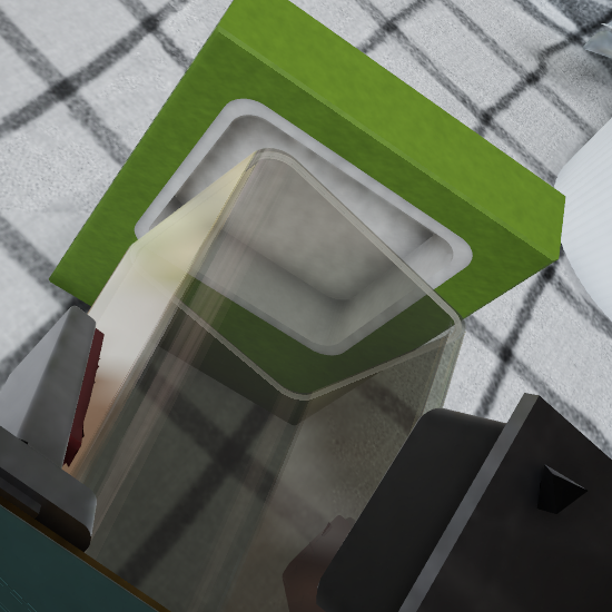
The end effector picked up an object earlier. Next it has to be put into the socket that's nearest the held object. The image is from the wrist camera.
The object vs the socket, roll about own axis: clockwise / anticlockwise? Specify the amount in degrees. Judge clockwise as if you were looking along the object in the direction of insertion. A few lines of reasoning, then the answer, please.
Across its leading end, its midline runs from [188, 201] to [379, 370]
Matched to the socket, that would run from [177, 211] to [393, 363]
So it's rolled about 10° clockwise
So: Clockwise, 10°

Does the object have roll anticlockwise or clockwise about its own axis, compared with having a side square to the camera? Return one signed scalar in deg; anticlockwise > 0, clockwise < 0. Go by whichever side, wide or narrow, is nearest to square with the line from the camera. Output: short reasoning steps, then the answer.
Across its leading end, its midline runs from [188, 201] to [379, 370]
Square to the camera, that would run from [166, 232] to [410, 347]
So it's rolled about 25° clockwise
So: -25

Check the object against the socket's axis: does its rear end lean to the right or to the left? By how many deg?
Left, 3°

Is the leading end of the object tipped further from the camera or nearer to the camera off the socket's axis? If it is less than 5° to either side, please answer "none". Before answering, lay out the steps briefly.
If it were straight, the object would be seen about 53° from end-on
It's seen about 51° from end-on
Its rear end leans 53 - 51 = 2° nearer to the camera, so its leading end points further from the camera
So: none

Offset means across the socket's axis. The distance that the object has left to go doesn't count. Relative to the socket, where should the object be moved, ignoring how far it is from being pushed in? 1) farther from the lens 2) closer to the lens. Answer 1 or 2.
1

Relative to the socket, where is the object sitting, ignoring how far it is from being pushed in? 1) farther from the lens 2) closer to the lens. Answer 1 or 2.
2

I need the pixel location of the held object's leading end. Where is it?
[287, 289]

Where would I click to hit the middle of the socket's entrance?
[291, 244]

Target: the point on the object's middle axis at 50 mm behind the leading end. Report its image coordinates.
[194, 489]

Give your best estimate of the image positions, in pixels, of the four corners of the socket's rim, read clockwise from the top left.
[244, 105], [464, 252], [327, 351], [141, 236]

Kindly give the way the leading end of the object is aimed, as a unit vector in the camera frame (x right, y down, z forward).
[0.32, -0.63, 0.70]

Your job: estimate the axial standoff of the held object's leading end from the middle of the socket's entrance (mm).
20.9 mm

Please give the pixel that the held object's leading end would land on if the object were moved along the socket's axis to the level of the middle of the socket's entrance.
[314, 222]

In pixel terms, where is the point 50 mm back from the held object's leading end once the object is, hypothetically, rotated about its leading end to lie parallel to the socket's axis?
[205, 500]
